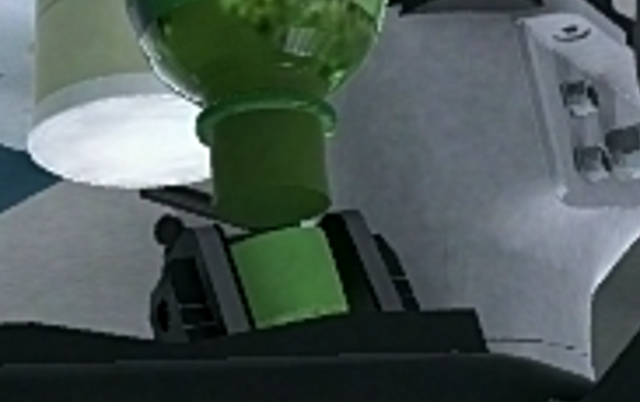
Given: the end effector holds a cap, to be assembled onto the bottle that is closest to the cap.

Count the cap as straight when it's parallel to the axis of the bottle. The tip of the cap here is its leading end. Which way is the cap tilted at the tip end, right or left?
Left

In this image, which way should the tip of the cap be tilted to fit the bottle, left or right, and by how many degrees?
Right, 14 degrees

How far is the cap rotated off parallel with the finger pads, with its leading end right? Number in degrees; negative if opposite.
-2

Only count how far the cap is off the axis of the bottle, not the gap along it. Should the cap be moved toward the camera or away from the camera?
toward the camera

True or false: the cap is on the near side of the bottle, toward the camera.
False

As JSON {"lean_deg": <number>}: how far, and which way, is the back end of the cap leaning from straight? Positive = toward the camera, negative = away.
{"lean_deg": -3}

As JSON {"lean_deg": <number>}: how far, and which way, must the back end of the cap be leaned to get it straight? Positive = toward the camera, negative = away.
{"lean_deg": 3}
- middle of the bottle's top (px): [271, 206]
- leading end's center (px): [260, 253]
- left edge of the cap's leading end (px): [196, 274]
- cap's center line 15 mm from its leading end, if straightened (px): [265, 325]
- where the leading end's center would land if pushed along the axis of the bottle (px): [258, 216]
